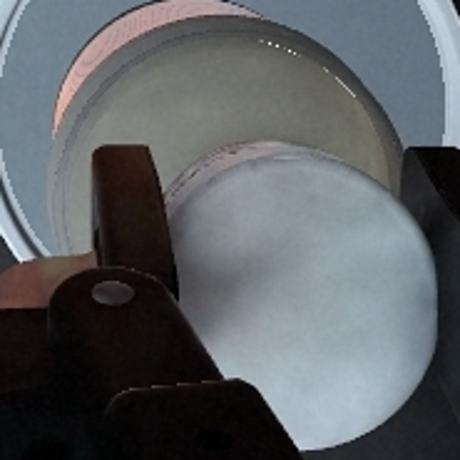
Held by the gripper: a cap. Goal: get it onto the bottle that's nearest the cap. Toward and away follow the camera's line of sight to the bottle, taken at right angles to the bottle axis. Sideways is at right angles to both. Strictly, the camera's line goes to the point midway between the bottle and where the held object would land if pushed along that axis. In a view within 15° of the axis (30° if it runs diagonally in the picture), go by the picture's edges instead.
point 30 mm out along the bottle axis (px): [314, 344]
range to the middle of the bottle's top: 18.2 cm
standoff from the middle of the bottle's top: 15.1 mm
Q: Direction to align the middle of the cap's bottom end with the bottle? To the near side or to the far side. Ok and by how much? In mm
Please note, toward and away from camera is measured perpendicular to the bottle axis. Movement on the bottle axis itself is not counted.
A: far side, 2.6 mm
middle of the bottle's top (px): [274, 274]
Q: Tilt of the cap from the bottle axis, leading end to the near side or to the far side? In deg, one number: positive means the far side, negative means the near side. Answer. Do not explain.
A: 4
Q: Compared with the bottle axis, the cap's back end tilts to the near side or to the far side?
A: near side
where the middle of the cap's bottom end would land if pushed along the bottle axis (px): [264, 257]
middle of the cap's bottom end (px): [282, 288]
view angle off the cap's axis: 14 degrees
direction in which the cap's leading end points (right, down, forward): [0.05, -0.03, 1.00]
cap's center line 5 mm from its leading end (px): [288, 297]
